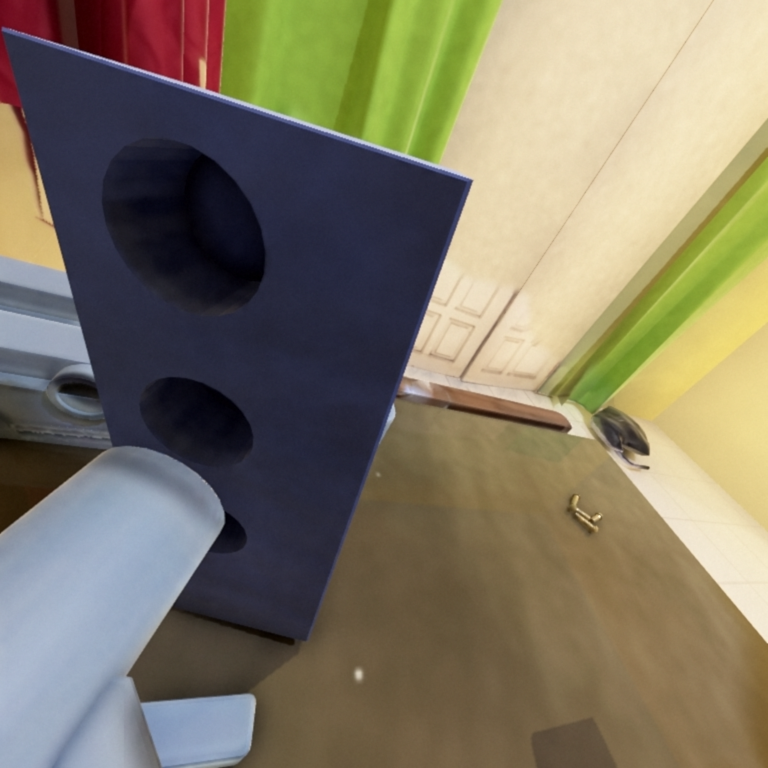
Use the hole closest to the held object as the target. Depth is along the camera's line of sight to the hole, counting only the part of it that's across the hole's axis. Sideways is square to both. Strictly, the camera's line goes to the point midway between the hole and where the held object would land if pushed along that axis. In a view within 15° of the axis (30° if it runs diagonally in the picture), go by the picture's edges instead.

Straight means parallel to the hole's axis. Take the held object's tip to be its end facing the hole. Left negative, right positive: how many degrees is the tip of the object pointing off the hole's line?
3°
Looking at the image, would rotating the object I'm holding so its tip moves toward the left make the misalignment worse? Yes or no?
No
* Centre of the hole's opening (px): [197, 426]
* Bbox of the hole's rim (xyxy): [139, 376, 253, 467]
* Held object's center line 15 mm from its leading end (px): [83, 583]
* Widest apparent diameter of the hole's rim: 124 px
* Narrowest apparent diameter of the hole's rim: 76 px
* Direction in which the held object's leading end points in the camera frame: [0.17, -0.52, 0.84]
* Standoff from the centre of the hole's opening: 16.1 mm
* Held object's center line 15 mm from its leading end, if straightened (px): [89, 585]
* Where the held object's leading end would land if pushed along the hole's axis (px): [213, 433]
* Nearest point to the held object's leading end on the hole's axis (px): [142, 487]
